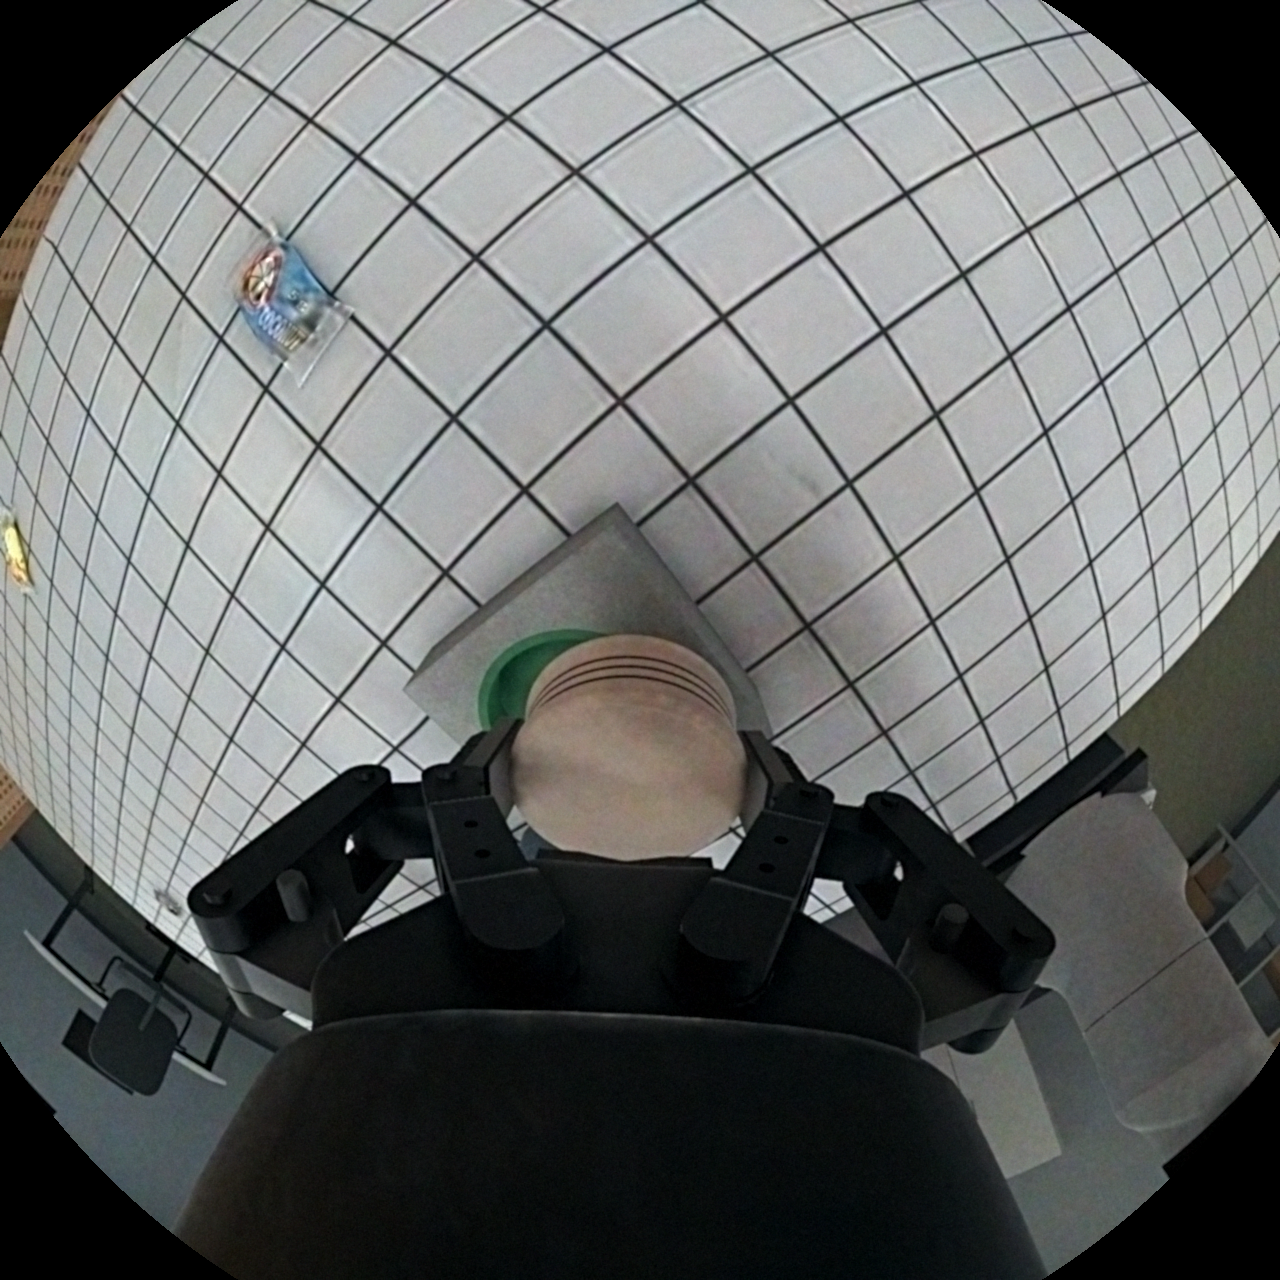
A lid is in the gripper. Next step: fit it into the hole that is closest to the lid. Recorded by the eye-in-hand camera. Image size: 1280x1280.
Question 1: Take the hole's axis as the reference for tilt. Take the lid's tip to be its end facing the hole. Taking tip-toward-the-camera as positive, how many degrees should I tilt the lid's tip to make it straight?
-2 degrees

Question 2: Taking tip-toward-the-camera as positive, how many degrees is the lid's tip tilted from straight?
2 degrees
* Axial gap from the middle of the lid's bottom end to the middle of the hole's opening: 23.0 mm

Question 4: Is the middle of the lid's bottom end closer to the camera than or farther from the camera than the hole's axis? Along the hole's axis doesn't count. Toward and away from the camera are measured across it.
Closer

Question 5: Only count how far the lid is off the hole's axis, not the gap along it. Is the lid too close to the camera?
Yes.

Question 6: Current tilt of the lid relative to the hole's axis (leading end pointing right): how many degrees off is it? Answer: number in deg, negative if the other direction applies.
1
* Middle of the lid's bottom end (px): [630, 726]
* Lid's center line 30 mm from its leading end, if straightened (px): [628, 794]
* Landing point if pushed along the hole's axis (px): [631, 686]
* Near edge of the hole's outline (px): [583, 639]
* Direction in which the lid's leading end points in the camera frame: [0.01, -0.49, 0.87]
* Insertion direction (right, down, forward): [0.00, -0.46, 0.89]
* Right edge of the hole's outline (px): [667, 730]
